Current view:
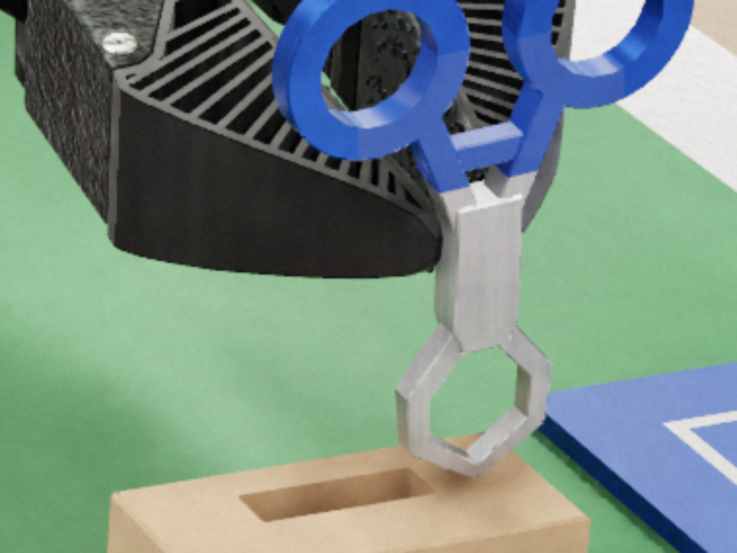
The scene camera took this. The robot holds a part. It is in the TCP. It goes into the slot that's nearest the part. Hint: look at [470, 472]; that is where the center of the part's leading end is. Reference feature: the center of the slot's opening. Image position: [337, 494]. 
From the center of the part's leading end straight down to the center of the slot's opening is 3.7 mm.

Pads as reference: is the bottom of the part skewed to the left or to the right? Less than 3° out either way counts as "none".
none
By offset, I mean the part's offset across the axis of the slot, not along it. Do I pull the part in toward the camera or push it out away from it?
Pull it in toward the camera, 3.0 mm.
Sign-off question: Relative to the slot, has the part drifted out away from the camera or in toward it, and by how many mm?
Out away from the camera, 3.0 mm
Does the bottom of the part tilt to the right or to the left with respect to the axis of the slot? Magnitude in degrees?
Right, 3°
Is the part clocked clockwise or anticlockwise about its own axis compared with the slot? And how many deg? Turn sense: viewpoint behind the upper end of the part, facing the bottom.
0°
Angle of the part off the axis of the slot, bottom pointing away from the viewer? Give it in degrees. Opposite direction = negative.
6
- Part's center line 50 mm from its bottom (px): [481, 159]
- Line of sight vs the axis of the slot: 63°
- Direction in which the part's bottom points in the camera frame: [0.02, 0.84, 0.54]
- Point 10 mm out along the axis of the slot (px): [342, 430]
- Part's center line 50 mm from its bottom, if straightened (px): [500, 143]
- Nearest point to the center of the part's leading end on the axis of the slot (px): [339, 470]
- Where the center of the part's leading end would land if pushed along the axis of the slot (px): [468, 495]
